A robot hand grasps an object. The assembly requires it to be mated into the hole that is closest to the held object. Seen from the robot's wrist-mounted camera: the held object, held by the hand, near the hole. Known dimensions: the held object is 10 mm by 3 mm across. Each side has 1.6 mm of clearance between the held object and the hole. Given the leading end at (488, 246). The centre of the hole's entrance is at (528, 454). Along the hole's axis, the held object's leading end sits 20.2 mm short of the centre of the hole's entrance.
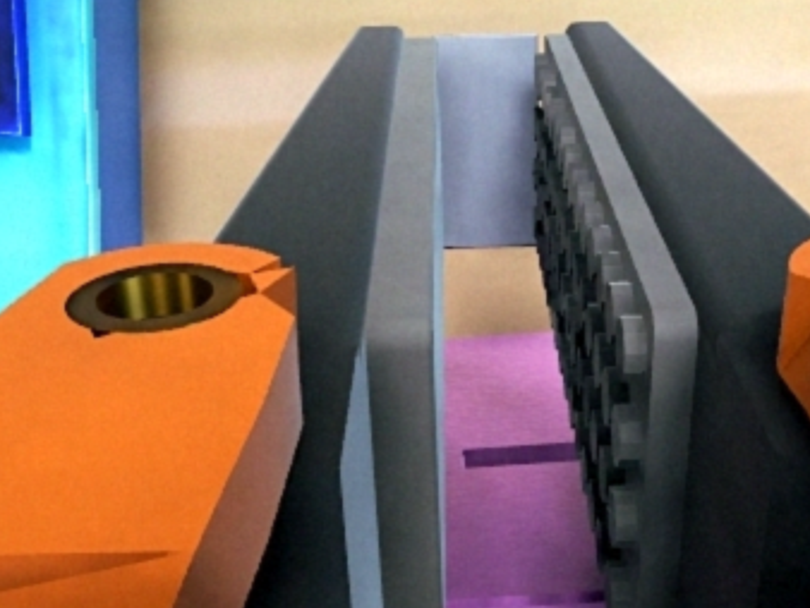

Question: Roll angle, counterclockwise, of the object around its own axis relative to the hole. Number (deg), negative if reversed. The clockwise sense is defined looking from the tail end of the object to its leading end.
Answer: 3
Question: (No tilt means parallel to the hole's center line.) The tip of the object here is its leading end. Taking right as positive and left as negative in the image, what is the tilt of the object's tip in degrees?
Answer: -3°
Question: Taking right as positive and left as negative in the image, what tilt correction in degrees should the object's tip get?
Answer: 3°
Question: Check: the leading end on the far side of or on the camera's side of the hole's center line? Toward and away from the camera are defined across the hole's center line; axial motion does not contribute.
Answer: far side
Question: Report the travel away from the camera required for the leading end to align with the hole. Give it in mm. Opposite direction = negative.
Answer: -4.9
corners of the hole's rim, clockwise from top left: (462, 449), (593, 440), (598, 459), (461, 468)
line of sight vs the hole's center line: 72 degrees
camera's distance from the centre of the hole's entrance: 11.5 cm
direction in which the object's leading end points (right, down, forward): [0.02, 0.97, 0.24]
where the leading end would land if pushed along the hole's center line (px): (502, 441)
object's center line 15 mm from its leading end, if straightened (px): (476, 89)
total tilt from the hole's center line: 3 degrees
